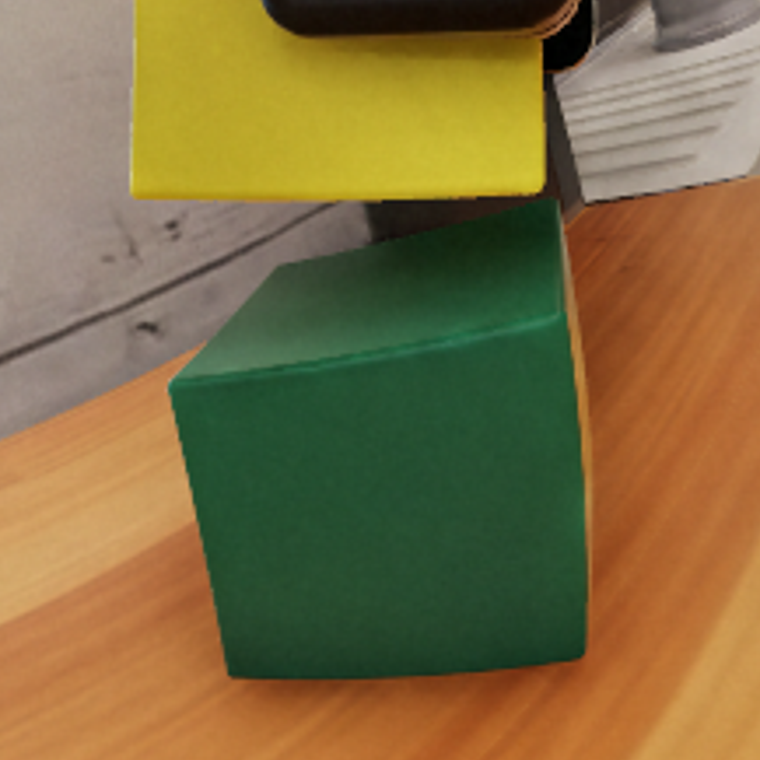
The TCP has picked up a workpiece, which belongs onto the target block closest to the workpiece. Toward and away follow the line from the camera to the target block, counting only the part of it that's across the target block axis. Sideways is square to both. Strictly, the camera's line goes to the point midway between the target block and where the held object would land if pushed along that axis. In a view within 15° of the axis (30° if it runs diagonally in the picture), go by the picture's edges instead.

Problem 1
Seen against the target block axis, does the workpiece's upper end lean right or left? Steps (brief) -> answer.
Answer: Leading end at [352, 195]
10 mm back along its center line: [352, 72]
If it were straight, that would be at [321, 77]
The difference has a component of 31.9 px right
At about 12.04 px/mm, that's 31.9 / 12.04 = 2.6 mm
Its upper end leans asin(2.6 / 10) = 15° that way, so its leading end points left
=> Right

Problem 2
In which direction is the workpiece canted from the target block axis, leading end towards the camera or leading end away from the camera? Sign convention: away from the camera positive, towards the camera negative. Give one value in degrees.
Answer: -10

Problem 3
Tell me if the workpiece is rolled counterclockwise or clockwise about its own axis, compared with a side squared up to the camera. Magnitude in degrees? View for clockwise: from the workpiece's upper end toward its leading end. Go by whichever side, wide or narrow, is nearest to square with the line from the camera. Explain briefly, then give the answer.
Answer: Across its leading end, its midline runs from [183, 195] to [527, 188]
Square to the camera, that would run from [179, 196] to [524, 188]
So it's rolled about 6° clockwise
=> 6° clockwise

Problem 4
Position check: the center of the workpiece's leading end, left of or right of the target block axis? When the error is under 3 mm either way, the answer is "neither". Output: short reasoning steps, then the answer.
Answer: Leading end at [352, 195], target block at [388, 284]
Gap along the axis ≈ 7.9 mm
Pushed straight on, it lands at [372, 285]
Its miss has a component of 16.5 px left
Scale that way ≈ 12.1 px/mm
Offset = 16.5 / 12.1 = 1.4 mm
=> neither

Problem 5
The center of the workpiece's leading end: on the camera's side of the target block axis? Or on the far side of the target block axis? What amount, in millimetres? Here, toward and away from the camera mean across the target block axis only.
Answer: 1.0 mm to the far side

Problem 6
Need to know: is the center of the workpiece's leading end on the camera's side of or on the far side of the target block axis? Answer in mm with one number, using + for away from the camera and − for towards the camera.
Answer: 1.0

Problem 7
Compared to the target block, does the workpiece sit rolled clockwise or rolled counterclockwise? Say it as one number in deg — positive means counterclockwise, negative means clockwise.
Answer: 6

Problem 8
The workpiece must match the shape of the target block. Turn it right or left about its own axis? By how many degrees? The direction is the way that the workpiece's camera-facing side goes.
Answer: 6° left

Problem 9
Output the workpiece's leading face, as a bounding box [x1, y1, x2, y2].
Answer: [125, 185, 545, 199]

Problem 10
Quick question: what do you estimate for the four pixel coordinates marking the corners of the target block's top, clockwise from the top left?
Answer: [273, 263], [558, 191], [568, 311], [159, 383]

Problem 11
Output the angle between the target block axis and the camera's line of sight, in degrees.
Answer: 73

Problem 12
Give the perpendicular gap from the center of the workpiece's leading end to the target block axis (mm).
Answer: 1.7
